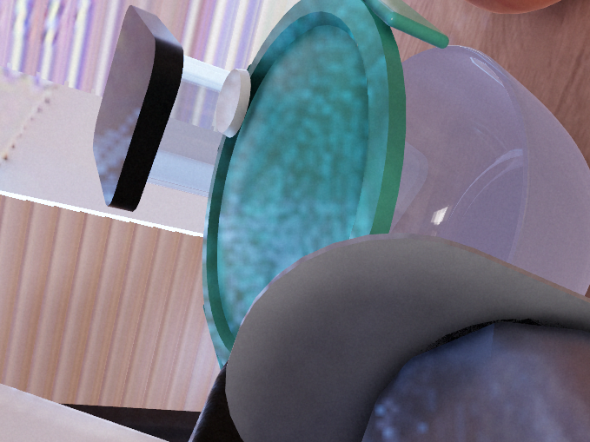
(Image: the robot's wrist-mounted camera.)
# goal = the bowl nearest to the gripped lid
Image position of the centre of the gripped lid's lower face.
(326, 207)
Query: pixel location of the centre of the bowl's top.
(390, 223)
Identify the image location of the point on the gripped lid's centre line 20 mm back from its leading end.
(280, 196)
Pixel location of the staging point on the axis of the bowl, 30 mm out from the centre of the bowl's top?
(327, 207)
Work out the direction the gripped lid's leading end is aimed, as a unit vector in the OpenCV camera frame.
[0.86, 0.11, 0.50]
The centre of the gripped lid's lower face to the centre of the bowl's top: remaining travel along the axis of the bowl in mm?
27 mm
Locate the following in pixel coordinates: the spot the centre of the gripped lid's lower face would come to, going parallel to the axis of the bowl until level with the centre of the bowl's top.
(381, 222)
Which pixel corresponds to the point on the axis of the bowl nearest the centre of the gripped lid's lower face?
(334, 209)
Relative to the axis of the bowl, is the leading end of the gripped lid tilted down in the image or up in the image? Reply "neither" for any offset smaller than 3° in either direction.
neither
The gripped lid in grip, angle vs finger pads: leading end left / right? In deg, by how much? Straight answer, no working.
66° right
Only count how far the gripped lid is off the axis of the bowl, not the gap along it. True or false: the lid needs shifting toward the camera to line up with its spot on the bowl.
True
